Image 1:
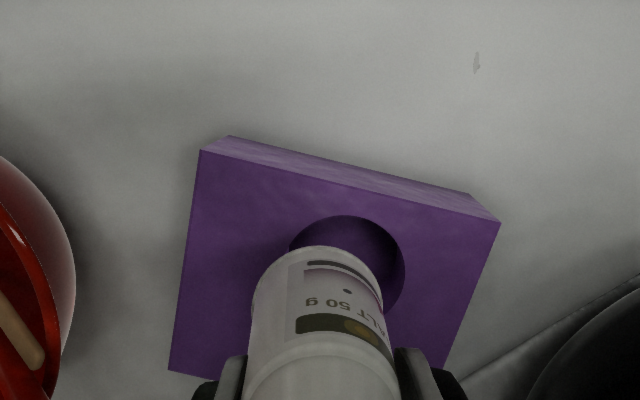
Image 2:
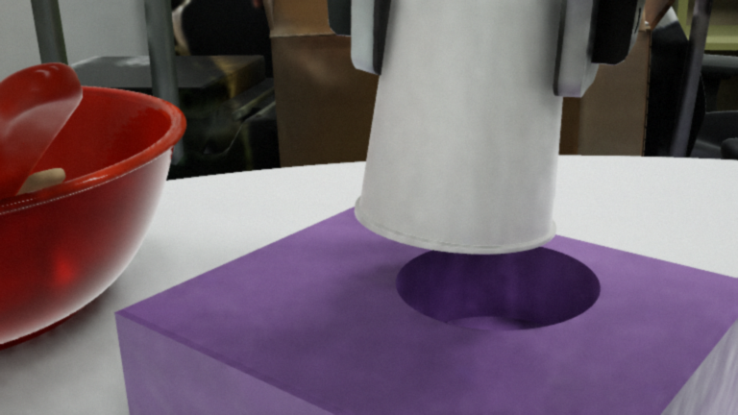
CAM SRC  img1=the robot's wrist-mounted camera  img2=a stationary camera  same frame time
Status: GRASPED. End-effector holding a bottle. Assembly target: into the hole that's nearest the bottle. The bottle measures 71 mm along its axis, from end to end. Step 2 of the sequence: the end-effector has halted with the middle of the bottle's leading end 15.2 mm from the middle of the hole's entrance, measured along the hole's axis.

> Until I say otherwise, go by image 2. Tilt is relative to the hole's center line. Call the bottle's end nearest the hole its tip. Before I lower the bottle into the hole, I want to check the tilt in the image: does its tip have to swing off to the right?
Yes
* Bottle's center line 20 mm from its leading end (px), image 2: (463, 136)
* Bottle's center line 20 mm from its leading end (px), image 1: (317, 339)
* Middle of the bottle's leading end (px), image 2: (454, 222)
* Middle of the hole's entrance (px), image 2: (496, 280)
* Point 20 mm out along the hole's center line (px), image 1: (343, 303)
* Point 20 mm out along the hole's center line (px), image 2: (499, 200)

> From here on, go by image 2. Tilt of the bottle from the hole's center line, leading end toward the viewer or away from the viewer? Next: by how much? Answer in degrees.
4° toward

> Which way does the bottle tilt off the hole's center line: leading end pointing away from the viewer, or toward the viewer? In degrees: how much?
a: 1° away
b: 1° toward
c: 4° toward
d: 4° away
c
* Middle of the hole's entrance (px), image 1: (342, 275)

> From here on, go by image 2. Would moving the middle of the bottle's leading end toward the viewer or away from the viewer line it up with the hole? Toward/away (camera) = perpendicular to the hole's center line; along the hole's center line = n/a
Away

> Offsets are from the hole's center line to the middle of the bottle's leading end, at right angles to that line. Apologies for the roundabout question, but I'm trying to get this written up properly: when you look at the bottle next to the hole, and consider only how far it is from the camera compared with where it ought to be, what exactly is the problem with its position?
It's too close to the camera
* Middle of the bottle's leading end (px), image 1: (317, 308)
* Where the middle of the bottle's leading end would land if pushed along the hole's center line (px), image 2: (453, 282)
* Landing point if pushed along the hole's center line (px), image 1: (319, 286)
